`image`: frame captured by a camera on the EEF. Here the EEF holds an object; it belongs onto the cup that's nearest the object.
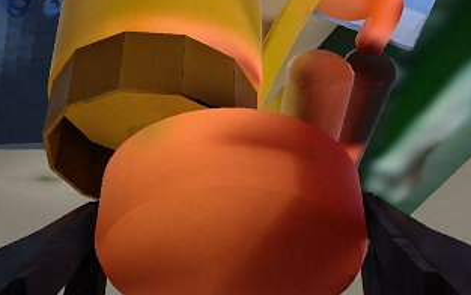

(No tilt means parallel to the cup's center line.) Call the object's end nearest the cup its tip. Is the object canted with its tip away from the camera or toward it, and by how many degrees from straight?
Tip away from the camera, 5°
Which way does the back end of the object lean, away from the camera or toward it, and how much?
Toward the camera, 5 degrees.
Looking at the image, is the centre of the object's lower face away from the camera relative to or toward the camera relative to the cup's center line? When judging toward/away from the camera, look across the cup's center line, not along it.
Toward
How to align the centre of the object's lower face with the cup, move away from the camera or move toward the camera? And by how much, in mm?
6.9 mm away
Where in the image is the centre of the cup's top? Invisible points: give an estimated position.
(150, 159)
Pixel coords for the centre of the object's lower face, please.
(230, 194)
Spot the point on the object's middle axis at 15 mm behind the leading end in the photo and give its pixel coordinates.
(230, 239)
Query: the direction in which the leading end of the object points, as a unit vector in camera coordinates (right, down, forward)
[0.02, -0.78, 0.63]
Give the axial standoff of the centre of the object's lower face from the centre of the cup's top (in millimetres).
15.2
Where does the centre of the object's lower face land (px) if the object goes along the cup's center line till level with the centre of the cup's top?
(230, 149)
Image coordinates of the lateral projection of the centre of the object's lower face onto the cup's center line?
(146, 202)
